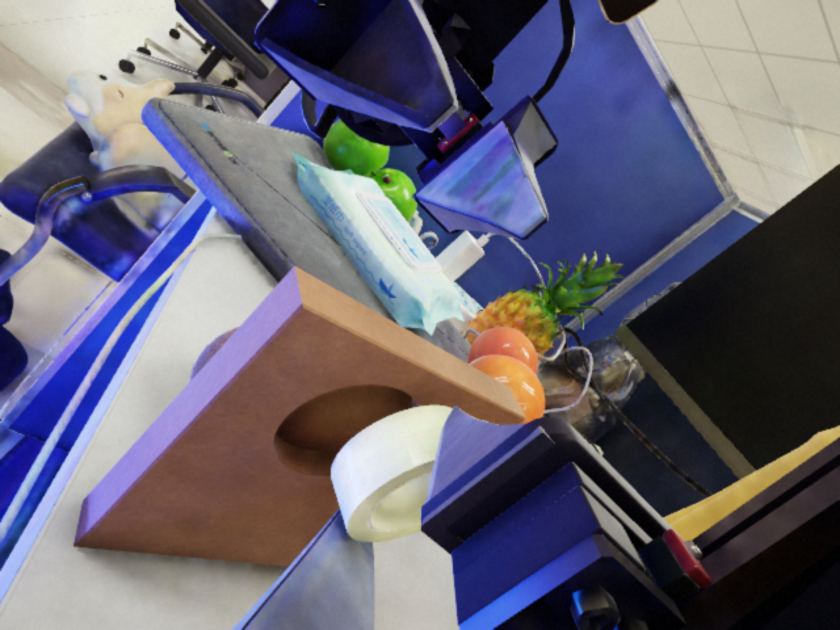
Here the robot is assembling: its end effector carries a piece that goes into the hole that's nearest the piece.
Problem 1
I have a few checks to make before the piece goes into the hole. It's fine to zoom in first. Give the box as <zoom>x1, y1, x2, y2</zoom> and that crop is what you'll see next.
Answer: <zoom>160, 270, 520, 630</zoom>
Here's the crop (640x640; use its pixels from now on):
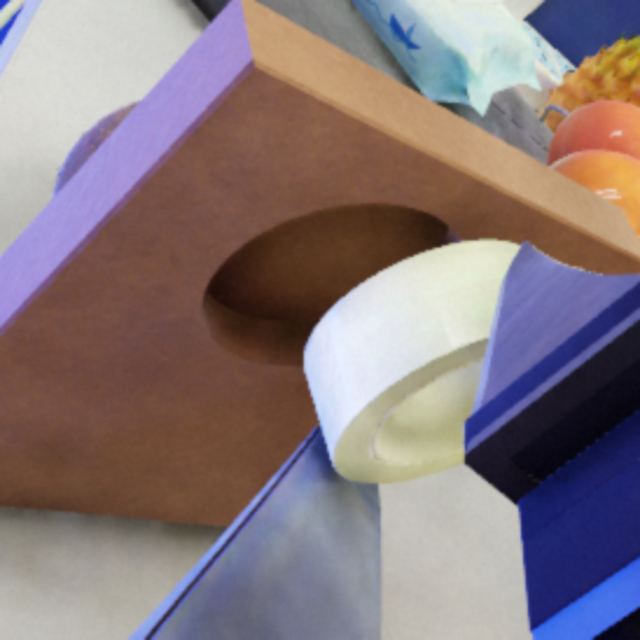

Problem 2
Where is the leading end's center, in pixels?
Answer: (427, 320)

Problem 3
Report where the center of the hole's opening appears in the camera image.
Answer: (338, 290)

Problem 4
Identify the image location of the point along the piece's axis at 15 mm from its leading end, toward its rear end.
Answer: (460, 394)

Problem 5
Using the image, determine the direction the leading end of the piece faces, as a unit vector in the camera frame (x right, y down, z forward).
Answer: [-0.39, -0.66, 0.64]

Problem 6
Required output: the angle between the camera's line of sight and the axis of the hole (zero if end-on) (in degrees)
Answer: 55°

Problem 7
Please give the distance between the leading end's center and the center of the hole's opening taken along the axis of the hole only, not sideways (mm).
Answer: 12.3 mm

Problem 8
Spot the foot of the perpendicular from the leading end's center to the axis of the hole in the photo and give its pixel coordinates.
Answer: (351, 347)

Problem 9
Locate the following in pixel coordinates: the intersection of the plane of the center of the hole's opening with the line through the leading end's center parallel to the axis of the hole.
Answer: (410, 266)

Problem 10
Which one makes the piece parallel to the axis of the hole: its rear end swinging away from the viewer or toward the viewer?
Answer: toward

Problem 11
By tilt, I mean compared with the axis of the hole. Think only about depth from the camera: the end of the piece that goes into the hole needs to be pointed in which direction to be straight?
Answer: Away from the camera

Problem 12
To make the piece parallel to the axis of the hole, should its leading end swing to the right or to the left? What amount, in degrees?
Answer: right, 6°

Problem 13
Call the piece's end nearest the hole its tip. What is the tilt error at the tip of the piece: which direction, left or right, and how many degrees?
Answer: Left, 6°

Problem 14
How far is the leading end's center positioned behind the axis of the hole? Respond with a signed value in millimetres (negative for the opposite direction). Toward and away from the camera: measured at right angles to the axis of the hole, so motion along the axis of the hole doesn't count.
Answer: -0.8
